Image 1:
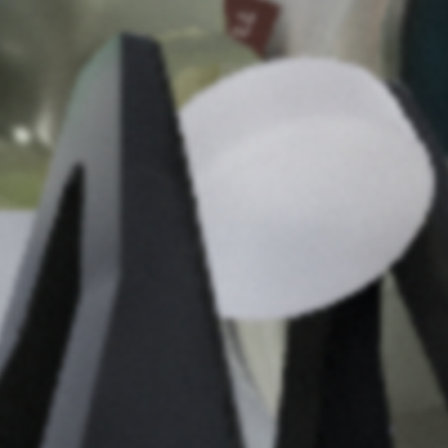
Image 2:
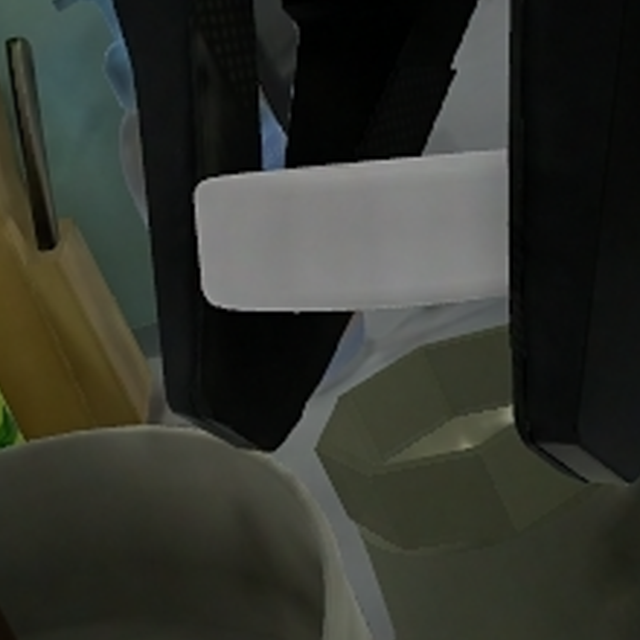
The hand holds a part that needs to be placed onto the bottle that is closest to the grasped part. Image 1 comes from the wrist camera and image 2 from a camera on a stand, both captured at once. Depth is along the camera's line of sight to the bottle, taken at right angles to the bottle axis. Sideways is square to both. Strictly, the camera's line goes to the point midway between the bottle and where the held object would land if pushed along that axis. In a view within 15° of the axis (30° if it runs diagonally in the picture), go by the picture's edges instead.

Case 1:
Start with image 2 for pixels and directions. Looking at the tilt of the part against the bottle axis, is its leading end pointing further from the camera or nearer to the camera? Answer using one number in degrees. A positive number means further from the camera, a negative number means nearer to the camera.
-14
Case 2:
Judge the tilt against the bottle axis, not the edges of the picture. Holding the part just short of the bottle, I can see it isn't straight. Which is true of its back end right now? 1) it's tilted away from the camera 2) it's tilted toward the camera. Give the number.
1
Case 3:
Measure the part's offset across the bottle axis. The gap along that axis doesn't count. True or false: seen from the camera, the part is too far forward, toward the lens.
True
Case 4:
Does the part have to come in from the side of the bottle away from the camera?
No
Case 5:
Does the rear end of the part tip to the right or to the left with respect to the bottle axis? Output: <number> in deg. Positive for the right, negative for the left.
20
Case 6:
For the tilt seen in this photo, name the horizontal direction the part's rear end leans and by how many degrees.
Right, 20°
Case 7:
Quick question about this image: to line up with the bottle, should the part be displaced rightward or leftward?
It should be displaced rightward.
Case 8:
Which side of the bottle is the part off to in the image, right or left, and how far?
Left, 1 mm
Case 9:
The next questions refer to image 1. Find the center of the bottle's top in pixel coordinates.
(211, 145)
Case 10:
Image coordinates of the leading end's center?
(272, 161)
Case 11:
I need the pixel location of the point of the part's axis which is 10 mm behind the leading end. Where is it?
(299, 222)
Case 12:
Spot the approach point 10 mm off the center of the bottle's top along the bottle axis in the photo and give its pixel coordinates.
(255, 174)
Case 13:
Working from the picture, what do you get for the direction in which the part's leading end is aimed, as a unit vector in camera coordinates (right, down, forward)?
[-0.26, -0.52, 0.81]
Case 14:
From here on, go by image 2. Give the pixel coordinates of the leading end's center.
(380, 292)
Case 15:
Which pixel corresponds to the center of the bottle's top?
(447, 394)
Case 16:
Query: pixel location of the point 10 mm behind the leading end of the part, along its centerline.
(370, 181)
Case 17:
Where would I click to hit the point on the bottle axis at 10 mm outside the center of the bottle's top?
(403, 301)
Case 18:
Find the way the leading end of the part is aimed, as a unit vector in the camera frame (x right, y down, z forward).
[0.10, 1.00, 0.02]
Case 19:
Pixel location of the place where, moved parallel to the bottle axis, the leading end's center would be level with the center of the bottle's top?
(436, 410)
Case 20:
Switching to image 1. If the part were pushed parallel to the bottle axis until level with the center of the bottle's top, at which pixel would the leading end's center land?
(216, 125)
